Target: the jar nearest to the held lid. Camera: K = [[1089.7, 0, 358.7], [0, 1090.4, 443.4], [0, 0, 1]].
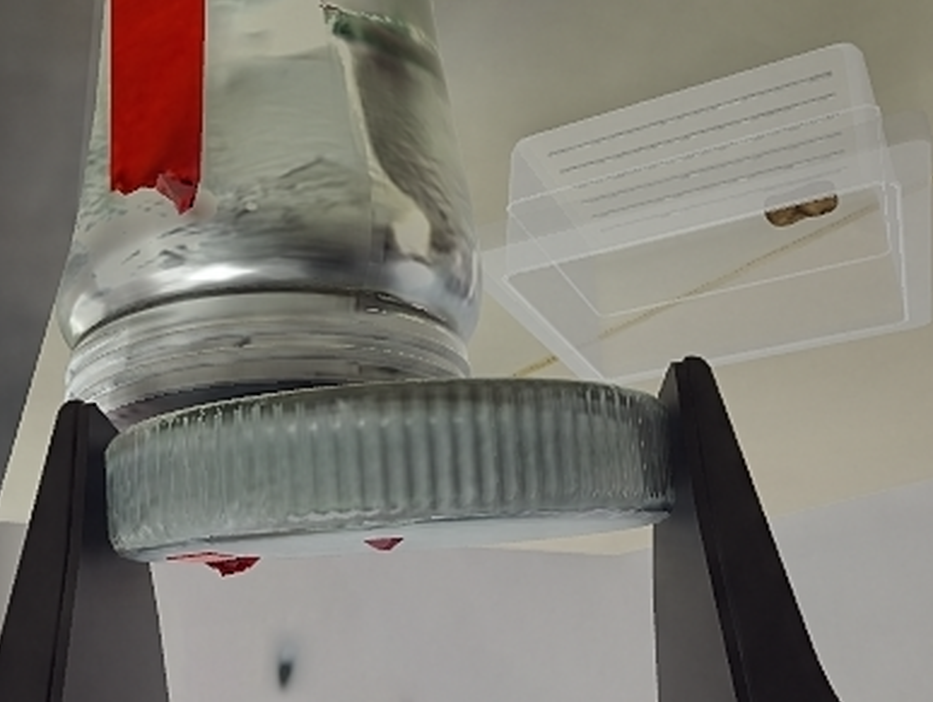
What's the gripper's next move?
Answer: Tilt the held lid's back end 7 degrees nearer to the camera, pivoting on its leading end. Move the held lid 11.7 mm to the left and 19.7 mm further from the camera. Then slide it straight on.
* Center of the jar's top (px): [273, 443]
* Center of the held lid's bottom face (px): [385, 432]
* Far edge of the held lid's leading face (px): [374, 465]
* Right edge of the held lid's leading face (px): [655, 414]
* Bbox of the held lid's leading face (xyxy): [105, 374, 665, 468]
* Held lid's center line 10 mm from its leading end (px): [392, 536]
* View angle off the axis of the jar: 75 degrees
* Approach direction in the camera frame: [-0.06, -0.96, 0.26]
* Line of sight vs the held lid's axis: 82 degrees
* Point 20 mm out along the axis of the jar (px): [279, 618]
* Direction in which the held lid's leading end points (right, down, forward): [-0.07, -0.99, 0.14]
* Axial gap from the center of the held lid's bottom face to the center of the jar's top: 4.9 mm
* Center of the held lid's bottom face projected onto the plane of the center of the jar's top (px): [382, 384]
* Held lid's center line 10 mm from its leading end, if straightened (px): [391, 534]
